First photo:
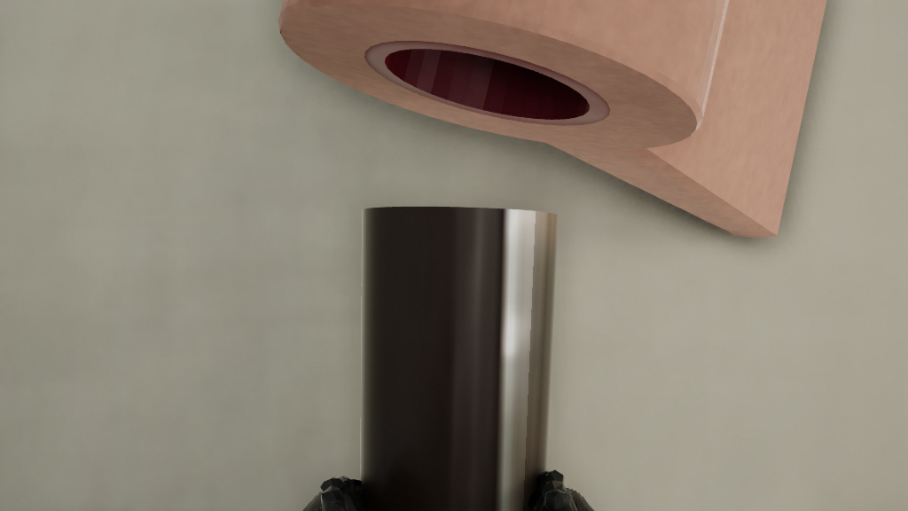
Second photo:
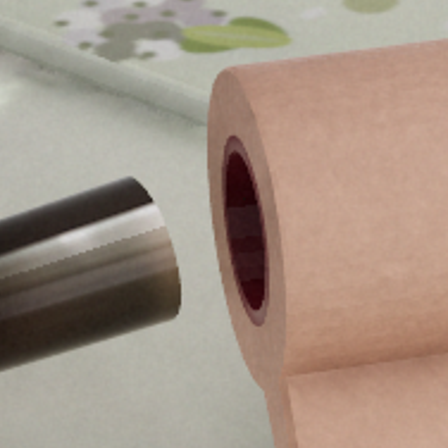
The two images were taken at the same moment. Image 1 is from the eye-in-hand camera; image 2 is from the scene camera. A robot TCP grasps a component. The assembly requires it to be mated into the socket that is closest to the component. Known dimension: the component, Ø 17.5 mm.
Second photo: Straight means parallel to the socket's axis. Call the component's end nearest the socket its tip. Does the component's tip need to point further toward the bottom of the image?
Yes
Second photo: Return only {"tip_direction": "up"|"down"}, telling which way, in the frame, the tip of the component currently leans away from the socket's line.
{"tip_direction": "up"}
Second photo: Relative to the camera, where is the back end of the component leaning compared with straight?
Toward the camera
